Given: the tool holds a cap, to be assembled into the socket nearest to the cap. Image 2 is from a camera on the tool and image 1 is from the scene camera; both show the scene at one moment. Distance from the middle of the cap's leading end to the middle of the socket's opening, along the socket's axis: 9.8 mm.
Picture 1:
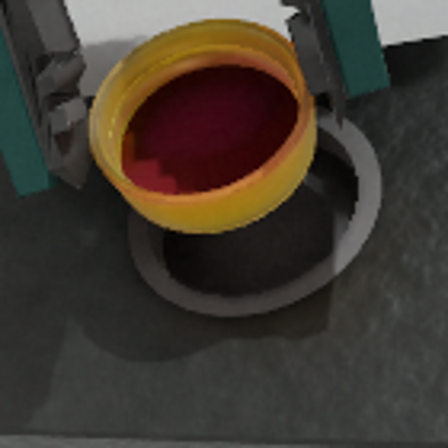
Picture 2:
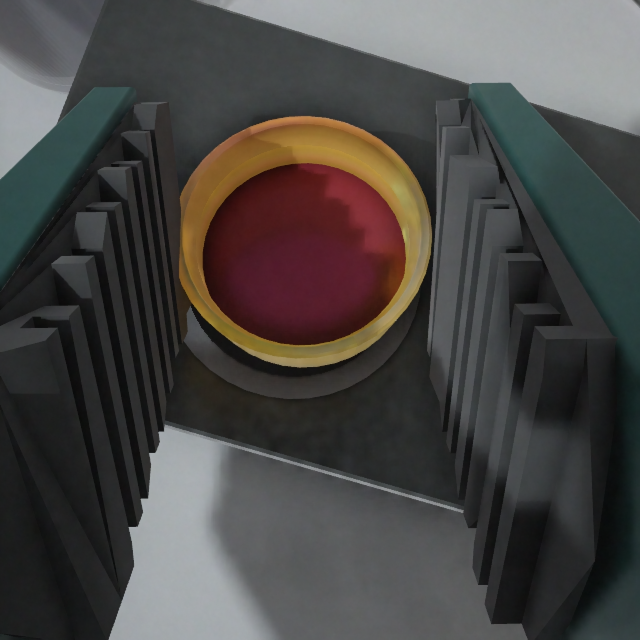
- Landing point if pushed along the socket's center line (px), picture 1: [238, 192]
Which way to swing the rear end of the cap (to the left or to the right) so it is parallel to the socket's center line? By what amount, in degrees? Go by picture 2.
Right, 6.7°
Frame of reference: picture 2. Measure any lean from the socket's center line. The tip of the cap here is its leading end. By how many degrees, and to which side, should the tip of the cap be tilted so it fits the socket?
6.7° to the left
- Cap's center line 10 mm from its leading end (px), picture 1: [195, 107]
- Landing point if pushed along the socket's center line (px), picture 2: [299, 285]
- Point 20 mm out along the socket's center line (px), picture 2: [304, 217]
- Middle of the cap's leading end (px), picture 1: [213, 151]
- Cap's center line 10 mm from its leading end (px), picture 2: [301, 231]
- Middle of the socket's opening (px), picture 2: [293, 269]
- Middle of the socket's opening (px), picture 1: [246, 203]
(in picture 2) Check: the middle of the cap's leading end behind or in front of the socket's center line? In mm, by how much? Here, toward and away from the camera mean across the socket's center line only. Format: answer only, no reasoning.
In front, 1.9 mm
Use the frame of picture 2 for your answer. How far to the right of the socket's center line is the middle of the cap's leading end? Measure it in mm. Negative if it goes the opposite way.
1.2
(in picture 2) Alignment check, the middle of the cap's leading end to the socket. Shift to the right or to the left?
Left
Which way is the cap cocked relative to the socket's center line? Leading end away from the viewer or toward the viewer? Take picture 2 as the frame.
Toward
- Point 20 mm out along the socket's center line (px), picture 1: [194, 115]
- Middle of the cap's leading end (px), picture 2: [304, 264]
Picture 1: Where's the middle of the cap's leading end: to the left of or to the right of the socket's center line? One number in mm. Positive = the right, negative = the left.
-0.2
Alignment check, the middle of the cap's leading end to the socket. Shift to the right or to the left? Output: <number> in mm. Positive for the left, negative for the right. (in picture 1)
-0.2
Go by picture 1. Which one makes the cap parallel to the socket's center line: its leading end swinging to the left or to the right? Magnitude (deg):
Right, 4.8°
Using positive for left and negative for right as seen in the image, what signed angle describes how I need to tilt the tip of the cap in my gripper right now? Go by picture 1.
-4.8°
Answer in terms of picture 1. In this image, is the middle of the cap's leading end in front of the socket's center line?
No
